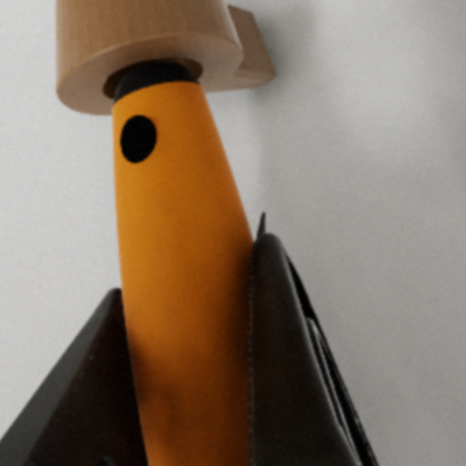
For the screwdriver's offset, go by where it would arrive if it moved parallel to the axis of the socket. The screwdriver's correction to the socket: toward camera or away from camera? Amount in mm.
Away from camera, 7.4 mm.
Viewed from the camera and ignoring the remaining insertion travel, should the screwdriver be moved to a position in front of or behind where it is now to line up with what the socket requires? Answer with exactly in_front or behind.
behind
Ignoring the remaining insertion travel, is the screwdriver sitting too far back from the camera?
No.
